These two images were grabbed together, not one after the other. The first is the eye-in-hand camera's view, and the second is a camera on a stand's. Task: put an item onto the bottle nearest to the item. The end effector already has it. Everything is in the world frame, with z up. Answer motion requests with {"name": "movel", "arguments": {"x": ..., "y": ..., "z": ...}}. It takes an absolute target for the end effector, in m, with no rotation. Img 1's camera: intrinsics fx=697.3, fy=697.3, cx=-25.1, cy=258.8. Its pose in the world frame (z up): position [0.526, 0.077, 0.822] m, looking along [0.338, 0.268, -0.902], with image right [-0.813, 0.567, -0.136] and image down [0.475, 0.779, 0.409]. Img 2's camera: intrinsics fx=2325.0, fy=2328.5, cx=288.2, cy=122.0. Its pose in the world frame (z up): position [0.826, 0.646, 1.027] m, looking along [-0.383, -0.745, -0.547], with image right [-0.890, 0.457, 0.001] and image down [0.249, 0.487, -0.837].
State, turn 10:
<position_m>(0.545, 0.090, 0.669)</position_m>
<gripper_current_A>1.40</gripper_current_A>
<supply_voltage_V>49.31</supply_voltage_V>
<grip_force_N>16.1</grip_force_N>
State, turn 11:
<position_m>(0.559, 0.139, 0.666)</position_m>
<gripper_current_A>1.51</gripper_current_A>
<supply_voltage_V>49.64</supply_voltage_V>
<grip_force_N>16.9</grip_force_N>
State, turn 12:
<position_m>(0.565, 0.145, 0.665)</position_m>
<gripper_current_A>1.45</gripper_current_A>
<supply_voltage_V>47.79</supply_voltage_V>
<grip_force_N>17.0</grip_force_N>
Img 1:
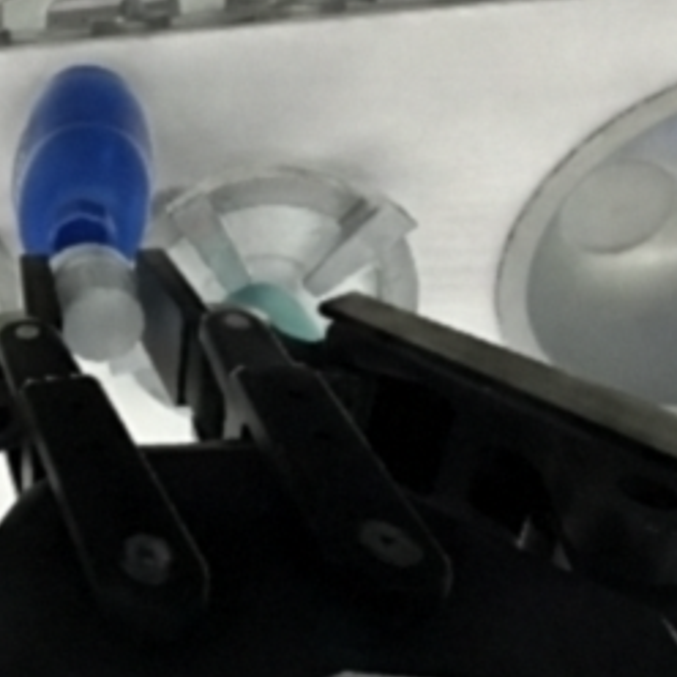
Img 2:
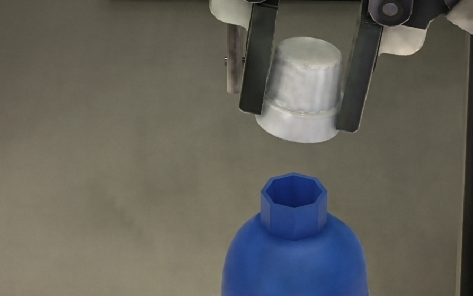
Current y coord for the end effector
0.145 m
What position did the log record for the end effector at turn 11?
(0.559, 0.139, 0.666)
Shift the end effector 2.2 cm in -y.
{"name": "movel", "arguments": {"x": 0.565, "y": 0.123, "z": 0.665}}
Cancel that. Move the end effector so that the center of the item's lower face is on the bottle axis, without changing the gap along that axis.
{"name": "movel", "arguments": {"x": 0.565, "y": 0.143, "z": 0.665}}
